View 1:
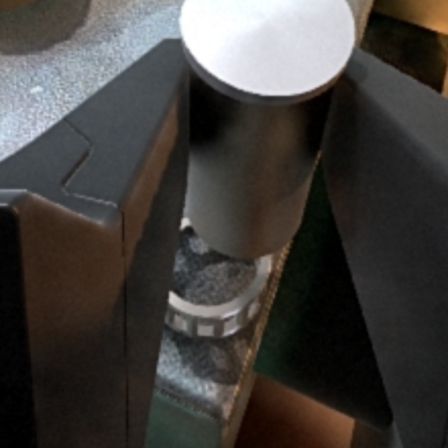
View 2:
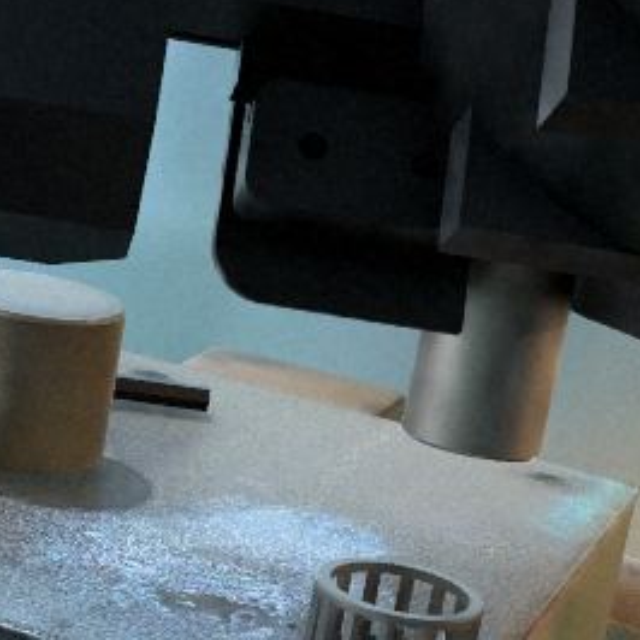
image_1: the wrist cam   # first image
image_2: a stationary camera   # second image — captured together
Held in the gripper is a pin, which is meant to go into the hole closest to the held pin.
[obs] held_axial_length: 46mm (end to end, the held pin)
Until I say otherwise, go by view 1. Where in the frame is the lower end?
(243, 201)

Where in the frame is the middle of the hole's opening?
(207, 249)

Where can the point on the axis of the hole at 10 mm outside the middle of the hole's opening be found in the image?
(208, 228)

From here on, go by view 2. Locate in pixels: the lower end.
(470, 442)

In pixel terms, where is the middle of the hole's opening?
(400, 588)

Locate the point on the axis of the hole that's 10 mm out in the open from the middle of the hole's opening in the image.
(413, 522)

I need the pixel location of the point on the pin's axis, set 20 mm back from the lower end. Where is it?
(497, 305)

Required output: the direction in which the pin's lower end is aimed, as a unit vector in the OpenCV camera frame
[-0.18, 0.97, 0.17]

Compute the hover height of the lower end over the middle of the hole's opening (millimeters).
23 mm

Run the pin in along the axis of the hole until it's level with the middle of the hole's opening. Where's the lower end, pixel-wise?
(438, 595)

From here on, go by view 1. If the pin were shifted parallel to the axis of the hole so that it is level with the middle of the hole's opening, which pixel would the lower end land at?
(236, 253)

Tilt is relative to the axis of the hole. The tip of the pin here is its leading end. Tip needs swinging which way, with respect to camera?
Away from the camera.

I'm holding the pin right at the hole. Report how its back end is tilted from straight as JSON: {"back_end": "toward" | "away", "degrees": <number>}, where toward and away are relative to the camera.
{"back_end": "away", "degrees": 3}

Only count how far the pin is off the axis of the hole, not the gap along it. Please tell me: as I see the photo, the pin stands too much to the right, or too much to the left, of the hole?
Too much to the right

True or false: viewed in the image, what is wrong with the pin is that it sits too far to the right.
True
